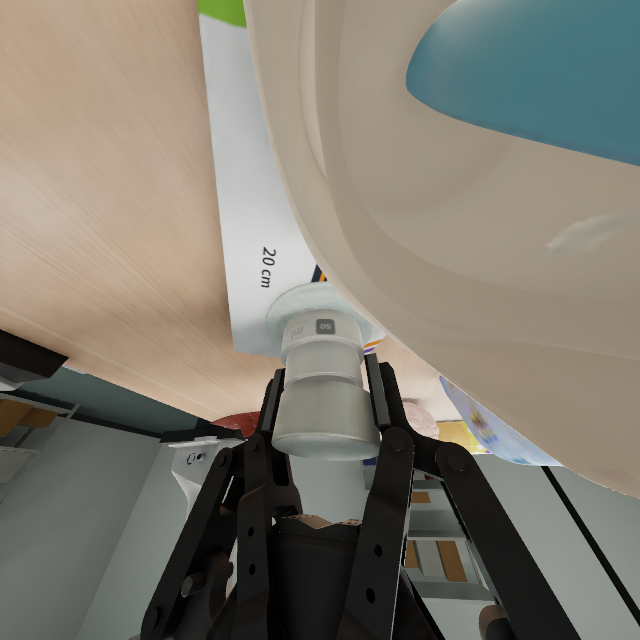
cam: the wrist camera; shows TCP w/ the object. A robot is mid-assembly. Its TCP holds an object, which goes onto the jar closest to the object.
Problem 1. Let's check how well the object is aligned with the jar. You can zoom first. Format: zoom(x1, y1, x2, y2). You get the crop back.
zoom(240, 320, 410, 490)
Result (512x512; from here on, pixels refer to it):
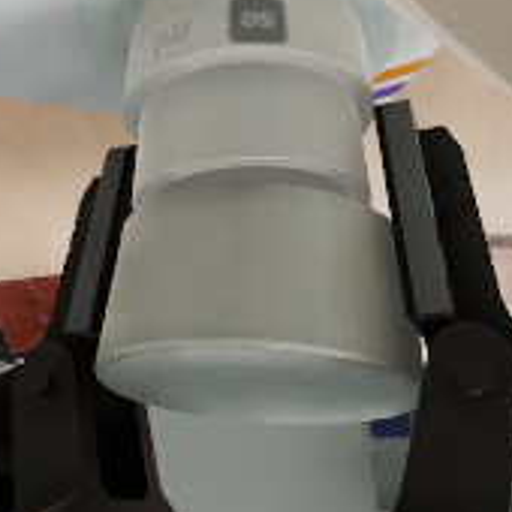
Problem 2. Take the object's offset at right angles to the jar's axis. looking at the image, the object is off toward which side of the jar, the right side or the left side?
the right side
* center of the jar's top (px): [252, 211]
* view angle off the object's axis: 68 degrees
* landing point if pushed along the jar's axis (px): [262, 227]
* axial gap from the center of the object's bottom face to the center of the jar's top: 4.1 mm
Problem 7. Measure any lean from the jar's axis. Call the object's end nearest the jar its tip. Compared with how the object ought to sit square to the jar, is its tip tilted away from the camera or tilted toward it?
Away from the camera
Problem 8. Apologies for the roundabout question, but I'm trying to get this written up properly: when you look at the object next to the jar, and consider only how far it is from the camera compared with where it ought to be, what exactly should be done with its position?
Move it closer to the camera
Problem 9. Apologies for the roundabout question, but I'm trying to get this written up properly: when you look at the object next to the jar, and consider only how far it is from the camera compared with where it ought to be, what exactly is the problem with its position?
It's too far from the camera
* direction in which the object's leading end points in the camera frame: [0.06, -0.71, 0.71]
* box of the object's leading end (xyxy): [123, 181, 406, 297]
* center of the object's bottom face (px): [262, 249]
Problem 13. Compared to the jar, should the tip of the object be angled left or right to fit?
Left.
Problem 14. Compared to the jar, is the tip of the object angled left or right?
Right.
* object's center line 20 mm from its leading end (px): [258, 371]
